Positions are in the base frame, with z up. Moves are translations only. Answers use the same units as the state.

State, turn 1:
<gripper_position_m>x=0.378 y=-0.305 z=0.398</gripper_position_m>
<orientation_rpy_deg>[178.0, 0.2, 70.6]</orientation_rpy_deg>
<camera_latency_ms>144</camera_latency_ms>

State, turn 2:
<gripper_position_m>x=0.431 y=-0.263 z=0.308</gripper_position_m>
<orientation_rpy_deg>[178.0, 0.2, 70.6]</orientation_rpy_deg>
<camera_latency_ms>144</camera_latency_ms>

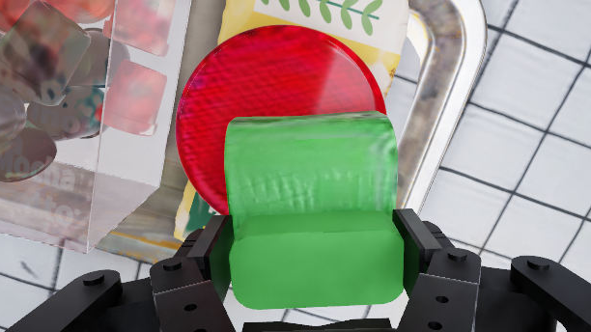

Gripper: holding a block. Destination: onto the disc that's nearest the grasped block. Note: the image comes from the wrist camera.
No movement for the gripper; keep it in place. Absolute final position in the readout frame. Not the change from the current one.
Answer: x=0.431 y=-0.263 z=0.308
